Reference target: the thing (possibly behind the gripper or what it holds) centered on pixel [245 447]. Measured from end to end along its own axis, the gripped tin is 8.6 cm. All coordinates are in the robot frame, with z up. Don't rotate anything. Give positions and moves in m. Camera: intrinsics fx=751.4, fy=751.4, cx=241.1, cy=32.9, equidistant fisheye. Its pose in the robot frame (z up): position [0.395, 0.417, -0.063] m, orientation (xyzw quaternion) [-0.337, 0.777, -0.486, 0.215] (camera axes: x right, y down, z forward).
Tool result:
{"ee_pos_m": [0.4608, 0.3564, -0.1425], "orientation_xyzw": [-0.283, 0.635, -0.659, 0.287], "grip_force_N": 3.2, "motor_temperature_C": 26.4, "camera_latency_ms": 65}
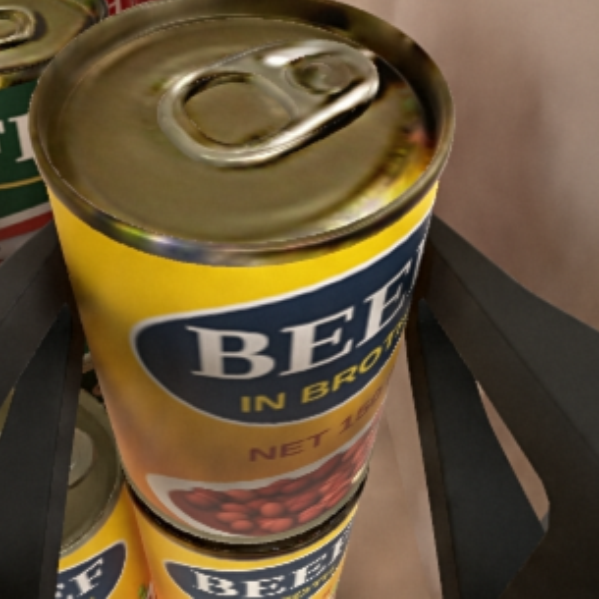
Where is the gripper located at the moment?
[0.4608, 0.3564, -0.1425]
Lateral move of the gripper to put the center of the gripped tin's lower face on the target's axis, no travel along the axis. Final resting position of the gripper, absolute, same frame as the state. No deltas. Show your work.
Now at [0.4608, 0.3564, -0.1425]
Move by [0.0002, -0.0001, 0.0000]
x: 0.4608 + 0.0002 = 0.4610
y: 0.3564 - 0.0001 = 0.3563
z: -0.1425 + 0.0000 = -0.1425
Answer: [0.4610, 0.3563, -0.1425]
